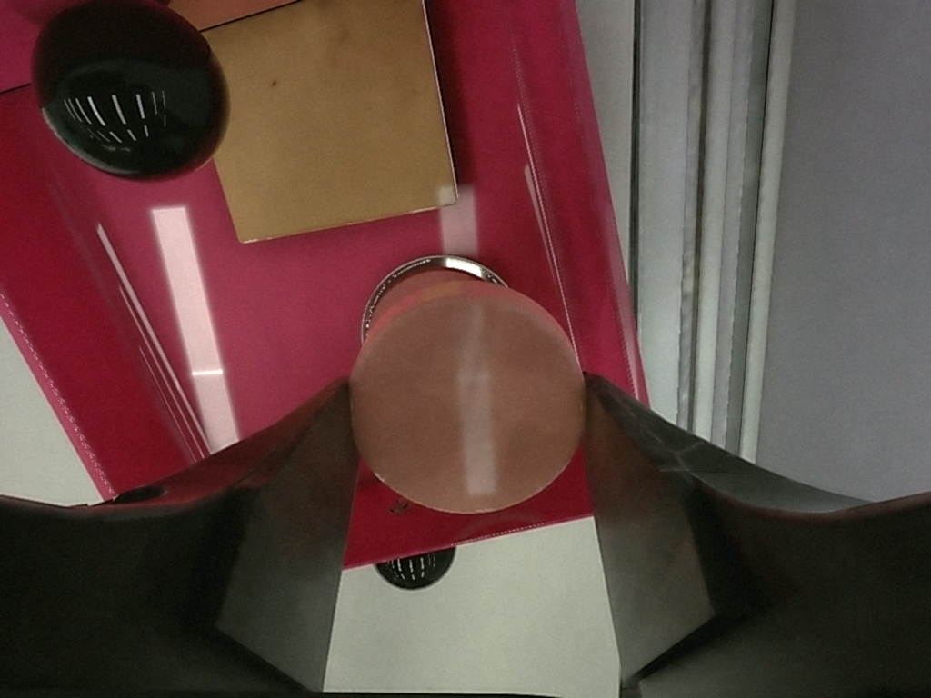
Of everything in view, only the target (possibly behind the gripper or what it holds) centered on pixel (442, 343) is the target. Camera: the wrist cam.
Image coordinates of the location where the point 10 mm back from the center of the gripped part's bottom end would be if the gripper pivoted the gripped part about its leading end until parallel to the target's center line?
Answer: [467, 406]
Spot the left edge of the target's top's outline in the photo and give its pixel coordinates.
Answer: [367, 337]
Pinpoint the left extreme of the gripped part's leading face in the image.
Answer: [355, 380]
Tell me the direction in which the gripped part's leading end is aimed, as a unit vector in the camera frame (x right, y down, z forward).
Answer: [0.02, -0.34, 0.94]
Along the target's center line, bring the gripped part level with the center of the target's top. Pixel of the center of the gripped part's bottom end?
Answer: [468, 331]
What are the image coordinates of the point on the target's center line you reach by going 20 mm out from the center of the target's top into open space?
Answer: [439, 365]
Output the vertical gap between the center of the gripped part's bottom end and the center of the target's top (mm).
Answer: 47.0 mm
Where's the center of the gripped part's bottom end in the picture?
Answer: [467, 389]
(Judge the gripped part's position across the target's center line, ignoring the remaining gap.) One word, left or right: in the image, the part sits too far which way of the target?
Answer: right
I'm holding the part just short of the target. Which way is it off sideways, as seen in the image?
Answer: Right.
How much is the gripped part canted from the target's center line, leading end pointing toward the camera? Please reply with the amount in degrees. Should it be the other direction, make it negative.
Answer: 0
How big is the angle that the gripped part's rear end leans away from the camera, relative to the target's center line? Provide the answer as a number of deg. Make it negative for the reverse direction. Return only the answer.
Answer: 0
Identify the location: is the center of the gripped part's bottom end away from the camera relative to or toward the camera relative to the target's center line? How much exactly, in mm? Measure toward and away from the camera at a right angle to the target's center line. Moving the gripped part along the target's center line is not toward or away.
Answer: toward, 4.9 mm
